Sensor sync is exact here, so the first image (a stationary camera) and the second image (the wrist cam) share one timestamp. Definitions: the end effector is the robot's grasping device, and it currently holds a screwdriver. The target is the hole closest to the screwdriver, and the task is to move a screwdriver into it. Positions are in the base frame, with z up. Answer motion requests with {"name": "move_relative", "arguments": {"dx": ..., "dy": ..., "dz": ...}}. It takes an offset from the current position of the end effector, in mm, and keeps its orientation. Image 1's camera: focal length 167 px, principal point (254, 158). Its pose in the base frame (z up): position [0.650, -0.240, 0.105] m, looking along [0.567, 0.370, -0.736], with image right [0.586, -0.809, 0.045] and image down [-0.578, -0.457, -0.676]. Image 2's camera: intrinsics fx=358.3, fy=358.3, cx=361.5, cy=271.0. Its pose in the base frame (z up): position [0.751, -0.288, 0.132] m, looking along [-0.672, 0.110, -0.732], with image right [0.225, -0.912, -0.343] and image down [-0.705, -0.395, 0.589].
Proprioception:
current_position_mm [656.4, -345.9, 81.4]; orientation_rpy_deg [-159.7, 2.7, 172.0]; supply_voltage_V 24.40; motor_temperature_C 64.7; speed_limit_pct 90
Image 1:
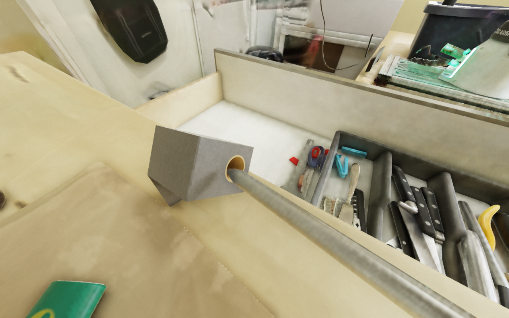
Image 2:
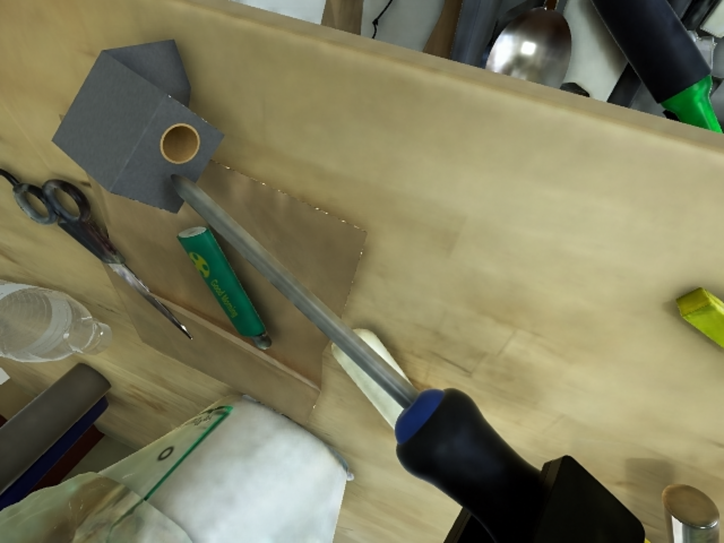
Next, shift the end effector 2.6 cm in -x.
{"name": "move_relative", "arguments": {"dx": -26.0, "dy": 0.0, "dz": 0.0}}
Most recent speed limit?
90%
